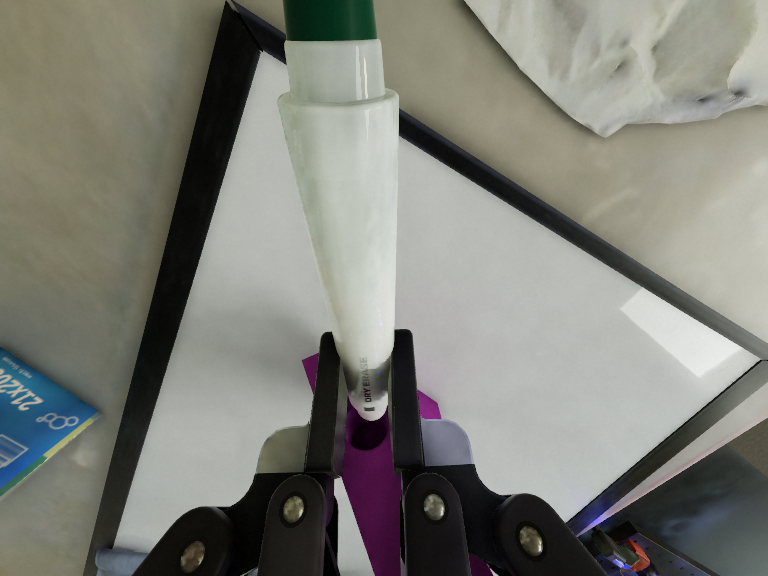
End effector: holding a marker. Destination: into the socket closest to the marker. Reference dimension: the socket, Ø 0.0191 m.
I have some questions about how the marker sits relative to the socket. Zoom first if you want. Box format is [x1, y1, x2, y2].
[290, 310, 480, 500]
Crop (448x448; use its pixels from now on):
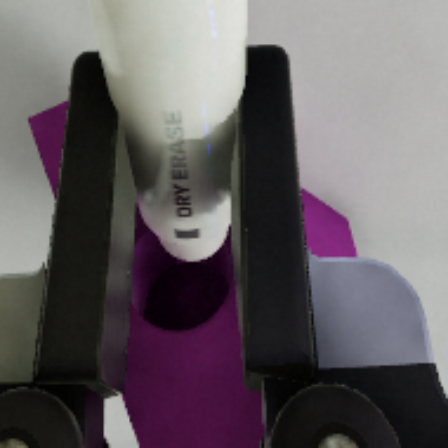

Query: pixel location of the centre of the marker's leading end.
[193, 225]

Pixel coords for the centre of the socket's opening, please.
[179, 270]

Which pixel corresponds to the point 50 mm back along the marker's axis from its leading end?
[176, 72]

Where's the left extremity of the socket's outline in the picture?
[127, 286]

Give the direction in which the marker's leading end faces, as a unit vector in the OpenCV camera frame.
[0.01, 0.71, 0.70]

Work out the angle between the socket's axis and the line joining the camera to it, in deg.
17°

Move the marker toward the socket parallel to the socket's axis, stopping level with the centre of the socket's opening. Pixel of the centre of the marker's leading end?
[193, 228]

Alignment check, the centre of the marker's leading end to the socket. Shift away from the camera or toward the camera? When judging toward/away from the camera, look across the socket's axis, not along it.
Toward

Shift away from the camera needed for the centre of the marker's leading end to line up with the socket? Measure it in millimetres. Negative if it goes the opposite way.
-6.4

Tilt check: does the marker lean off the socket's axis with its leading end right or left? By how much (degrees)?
Left, 2°

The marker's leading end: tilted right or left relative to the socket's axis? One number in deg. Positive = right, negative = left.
-2

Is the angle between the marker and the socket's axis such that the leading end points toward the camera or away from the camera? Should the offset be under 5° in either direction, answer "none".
none

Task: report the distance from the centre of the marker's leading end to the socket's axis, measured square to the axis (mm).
7.7 mm

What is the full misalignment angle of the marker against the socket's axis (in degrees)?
3°
